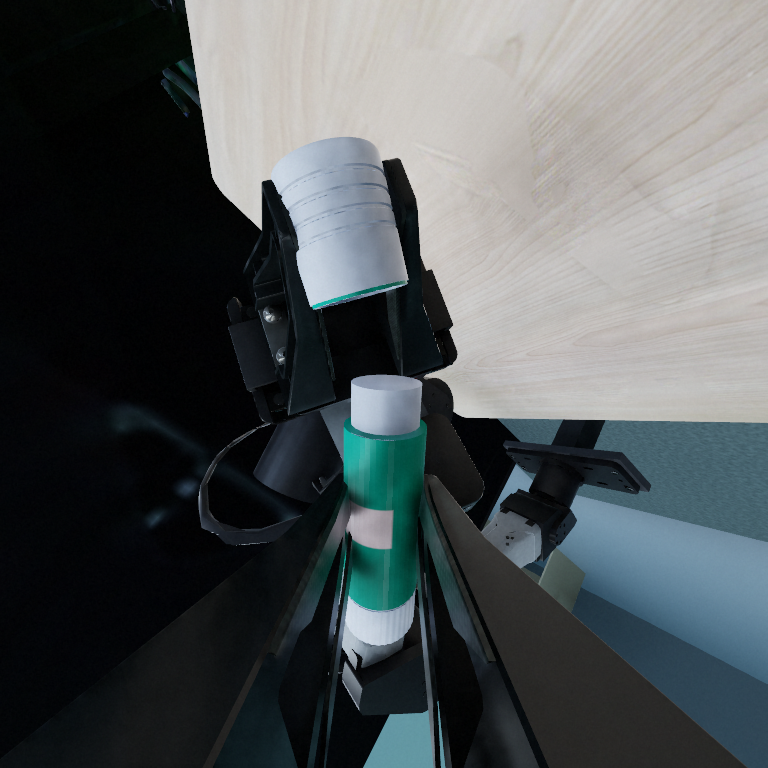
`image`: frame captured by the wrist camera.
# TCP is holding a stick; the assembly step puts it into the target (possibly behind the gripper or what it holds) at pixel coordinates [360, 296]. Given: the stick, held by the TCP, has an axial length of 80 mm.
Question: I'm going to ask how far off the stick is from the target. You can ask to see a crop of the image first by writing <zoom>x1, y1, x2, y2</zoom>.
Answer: <zoom>230, 170, 680, 620</zoom>
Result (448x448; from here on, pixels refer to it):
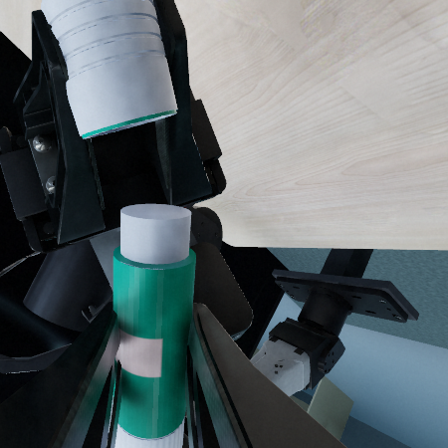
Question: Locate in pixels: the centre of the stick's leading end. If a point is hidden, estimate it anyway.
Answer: [156, 210]
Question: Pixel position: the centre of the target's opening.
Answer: [129, 126]
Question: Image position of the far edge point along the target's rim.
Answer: [130, 127]
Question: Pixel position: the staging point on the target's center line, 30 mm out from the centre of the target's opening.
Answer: [159, 236]
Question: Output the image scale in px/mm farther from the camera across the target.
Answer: 0.1
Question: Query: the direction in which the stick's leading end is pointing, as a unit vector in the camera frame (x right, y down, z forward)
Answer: [0.03, -0.97, -0.23]
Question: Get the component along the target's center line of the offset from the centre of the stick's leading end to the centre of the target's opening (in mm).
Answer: 23.9
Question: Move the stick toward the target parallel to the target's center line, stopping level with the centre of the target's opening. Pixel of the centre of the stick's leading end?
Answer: [133, 125]
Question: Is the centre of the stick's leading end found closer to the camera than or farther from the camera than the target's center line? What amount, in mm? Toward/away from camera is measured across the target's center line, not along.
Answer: Unclear from this view: probably between 14.0 mm closer and 16.0 mm farther. I'd look again from closer, or from another side.
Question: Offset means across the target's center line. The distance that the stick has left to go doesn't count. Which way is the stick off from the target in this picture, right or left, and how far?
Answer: Right, 0.9 mm
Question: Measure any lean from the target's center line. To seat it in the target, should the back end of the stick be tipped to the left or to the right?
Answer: right
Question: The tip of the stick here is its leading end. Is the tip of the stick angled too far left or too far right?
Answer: Too far right
